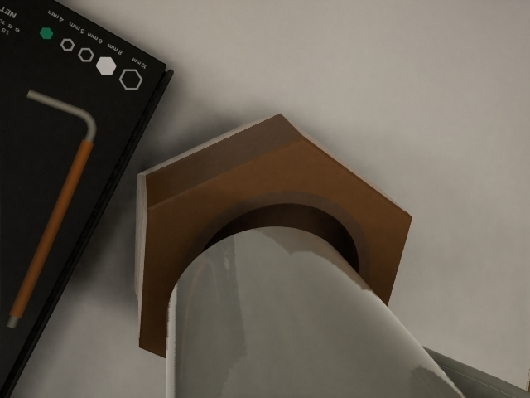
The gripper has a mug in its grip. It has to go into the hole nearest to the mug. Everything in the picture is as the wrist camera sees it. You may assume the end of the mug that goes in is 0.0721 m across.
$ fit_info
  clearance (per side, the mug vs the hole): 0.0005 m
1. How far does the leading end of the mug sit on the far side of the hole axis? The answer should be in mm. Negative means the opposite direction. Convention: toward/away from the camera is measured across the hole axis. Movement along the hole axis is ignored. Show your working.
Leading end at [263, 311], hole at [277, 282]
Gap along the axis ≈ 26.9 mm
Pushed straight in, it lands at [248, 271]
Its miss has a component of 20.9 px towards the camera
Scale that way ≈ 1.98 px/mm
Offset = 20.9 / 1.98 = 10.6 mm
Answer: -10.6

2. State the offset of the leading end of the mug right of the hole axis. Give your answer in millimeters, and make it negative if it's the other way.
-9.5

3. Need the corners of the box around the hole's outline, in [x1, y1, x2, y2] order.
[191, 203, 358, 351]

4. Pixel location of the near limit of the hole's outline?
[249, 211]

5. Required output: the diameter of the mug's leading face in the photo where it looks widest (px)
193

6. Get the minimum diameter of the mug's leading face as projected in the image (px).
152

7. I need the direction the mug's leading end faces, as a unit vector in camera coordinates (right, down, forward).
[-0.23, -0.41, 0.88]
